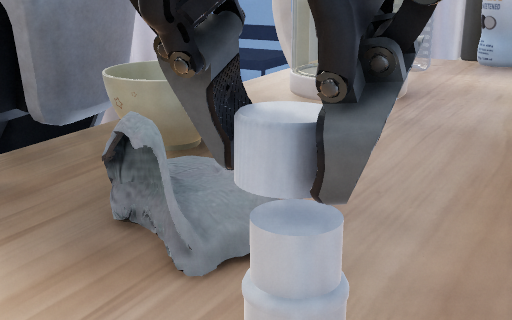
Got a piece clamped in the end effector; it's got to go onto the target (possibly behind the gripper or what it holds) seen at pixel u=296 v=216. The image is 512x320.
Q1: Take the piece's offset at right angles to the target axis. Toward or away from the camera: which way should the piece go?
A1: Toward the camera

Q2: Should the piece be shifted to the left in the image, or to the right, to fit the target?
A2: It should be shifted to the right.
